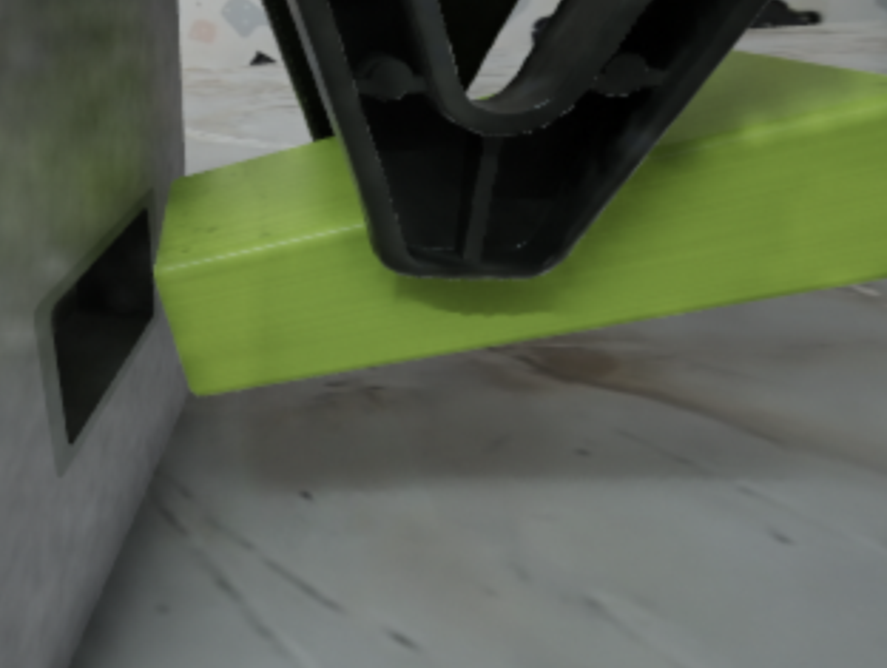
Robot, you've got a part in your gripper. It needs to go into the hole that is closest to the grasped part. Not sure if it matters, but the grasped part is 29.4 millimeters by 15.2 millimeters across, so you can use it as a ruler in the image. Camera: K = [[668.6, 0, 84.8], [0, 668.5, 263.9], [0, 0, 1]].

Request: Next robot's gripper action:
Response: Swing the part's back end 16.8° toward the bottom of the picture and 5.0° to the near side, pivoting on its leading end. Shift the part 4.8 mm toward the bottom of the picture and 3.1 mm to the near side. Then slide it straight in.
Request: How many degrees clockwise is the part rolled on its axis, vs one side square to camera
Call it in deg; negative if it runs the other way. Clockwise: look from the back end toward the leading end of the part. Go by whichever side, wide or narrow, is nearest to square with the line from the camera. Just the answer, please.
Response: -23.5
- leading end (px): [178, 275]
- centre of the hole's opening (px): [113, 312]
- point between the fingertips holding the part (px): [399, 214]
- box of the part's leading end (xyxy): [148, 178, 197, 404]
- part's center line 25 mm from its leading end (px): [408, 223]
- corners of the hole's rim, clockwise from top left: [147, 204], [155, 313], [68, 450], [49, 310]
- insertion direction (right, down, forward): [-0.92, -0.06, 0.38]
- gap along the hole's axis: 6.5 mm
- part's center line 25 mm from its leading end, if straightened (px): [418, 292]
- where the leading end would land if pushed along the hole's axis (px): [125, 271]
